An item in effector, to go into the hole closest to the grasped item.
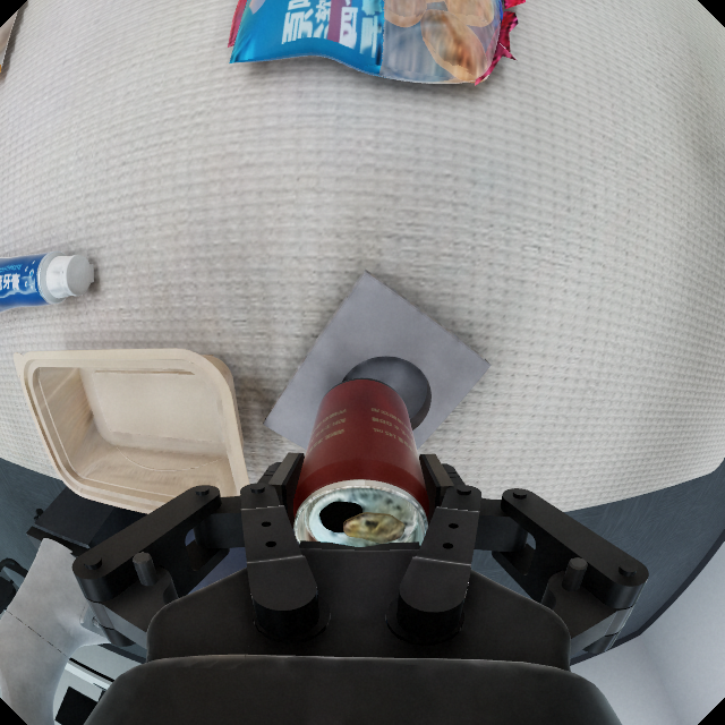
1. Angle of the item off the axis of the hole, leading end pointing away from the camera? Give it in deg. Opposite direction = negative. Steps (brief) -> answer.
If it were straight, the item would be seen about 31° from end-on
It's seen about 29° from end-on
Its back end leans 31 - 29 = 2° toward the camera, so its leading end points away from the camera
So: +2
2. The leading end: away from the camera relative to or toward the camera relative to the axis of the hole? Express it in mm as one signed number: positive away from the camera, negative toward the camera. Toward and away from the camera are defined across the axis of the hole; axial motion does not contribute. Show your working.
Leading end at (362, 419), hole at (384, 400)
Gap along the axis ≈ 13.7 mm
Pushed straight in, it lands at (362, 408)
Its miss has a component of 5.6 px away from the camera
Scale that way ≈ 1.45 px/mm
Offset = 5.6 / 1.45 = 3.9 mm
So: +3.9
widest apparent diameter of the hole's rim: 94 px
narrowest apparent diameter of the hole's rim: 83 px
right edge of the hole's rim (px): (431, 396)
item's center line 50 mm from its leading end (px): (361, 472)
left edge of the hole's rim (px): (337, 404)
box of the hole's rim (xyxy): [337, 356, 431, 440]
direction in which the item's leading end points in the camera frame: [0.01, -0.33, 0.94]
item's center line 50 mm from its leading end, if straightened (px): (363, 475)
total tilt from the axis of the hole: 2°
